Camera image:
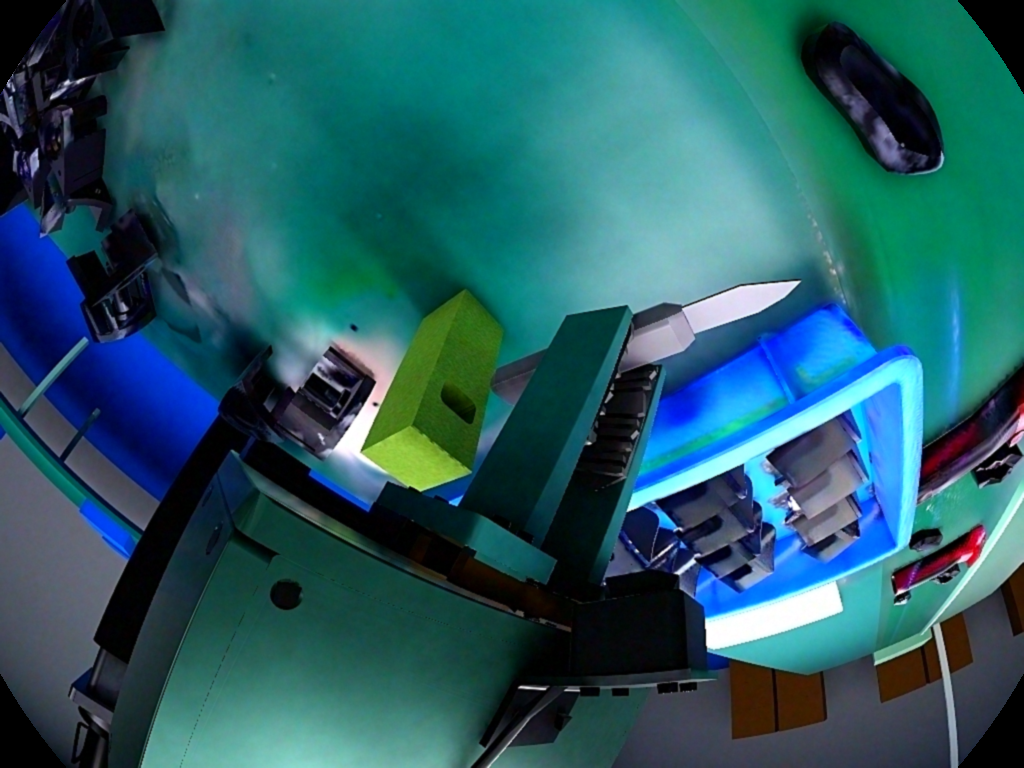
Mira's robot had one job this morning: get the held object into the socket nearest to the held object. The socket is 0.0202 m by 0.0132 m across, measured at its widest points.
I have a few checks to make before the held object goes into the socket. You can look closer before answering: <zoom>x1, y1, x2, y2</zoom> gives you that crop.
<zoom>430, 350, 560, 480</zoom>
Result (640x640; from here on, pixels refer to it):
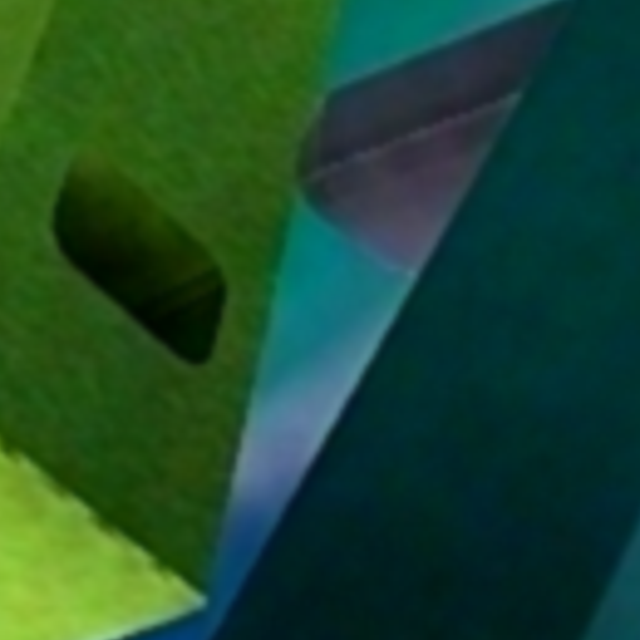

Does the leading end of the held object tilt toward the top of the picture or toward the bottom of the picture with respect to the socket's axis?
Up

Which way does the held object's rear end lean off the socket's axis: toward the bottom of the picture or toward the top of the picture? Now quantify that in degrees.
Down, 5°

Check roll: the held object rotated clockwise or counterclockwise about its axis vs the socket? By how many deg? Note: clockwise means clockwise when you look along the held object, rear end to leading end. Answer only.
Counterclockwise, 10°

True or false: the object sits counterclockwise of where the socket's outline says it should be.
True.

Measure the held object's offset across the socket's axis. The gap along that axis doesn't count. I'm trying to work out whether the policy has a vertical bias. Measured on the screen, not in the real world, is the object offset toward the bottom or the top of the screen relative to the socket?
Bottom

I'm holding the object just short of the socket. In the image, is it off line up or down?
down

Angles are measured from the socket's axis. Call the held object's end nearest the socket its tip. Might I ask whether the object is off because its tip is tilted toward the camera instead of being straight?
No

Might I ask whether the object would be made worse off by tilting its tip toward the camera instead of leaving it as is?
No
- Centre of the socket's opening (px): (142, 256)
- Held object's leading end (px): (353, 197)
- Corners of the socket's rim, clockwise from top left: (80, 132), (232, 272), (205, 381), (42, 239)
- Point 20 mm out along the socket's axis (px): (316, 166)
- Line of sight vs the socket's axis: 53°
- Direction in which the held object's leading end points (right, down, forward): [-0.79, 0.29, 0.53]
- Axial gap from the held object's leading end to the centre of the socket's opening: 22.0 mm
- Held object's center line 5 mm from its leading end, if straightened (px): (401, 173)
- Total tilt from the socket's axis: 6°
